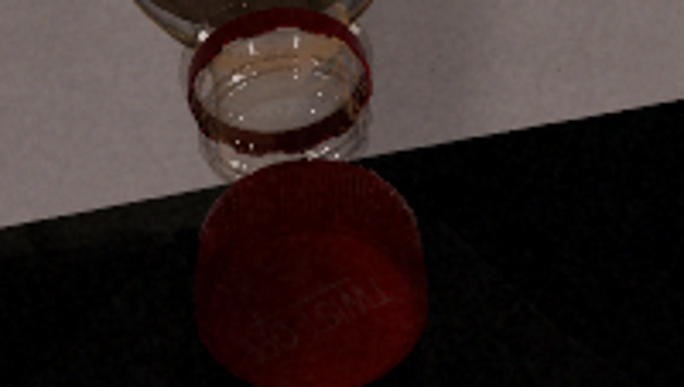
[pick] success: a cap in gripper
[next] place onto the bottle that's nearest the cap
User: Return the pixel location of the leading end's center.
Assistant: (309, 248)
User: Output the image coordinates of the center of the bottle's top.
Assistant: (289, 148)
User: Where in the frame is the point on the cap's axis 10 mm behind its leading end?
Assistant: (311, 301)
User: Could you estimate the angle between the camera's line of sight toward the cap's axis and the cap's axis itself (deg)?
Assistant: 39°
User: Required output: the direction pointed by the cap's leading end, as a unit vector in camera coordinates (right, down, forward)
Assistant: [-0.04, -0.41, 0.91]
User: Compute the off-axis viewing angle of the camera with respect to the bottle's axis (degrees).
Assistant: 50°
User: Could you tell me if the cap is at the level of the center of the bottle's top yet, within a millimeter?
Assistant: No
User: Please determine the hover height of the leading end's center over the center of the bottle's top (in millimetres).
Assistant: 19 mm
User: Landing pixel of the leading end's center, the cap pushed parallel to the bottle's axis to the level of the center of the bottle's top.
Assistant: (292, 140)
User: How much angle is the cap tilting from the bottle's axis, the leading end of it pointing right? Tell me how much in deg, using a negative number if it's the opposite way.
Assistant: 4
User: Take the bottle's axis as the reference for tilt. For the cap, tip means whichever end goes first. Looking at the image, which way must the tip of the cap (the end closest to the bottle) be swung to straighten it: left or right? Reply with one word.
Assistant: left
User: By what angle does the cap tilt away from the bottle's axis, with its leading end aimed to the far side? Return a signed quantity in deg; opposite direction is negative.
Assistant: 17
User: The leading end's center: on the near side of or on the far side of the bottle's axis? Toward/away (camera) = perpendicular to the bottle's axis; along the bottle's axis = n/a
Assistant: Near side
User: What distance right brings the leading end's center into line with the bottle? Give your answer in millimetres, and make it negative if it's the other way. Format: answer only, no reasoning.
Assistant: -1
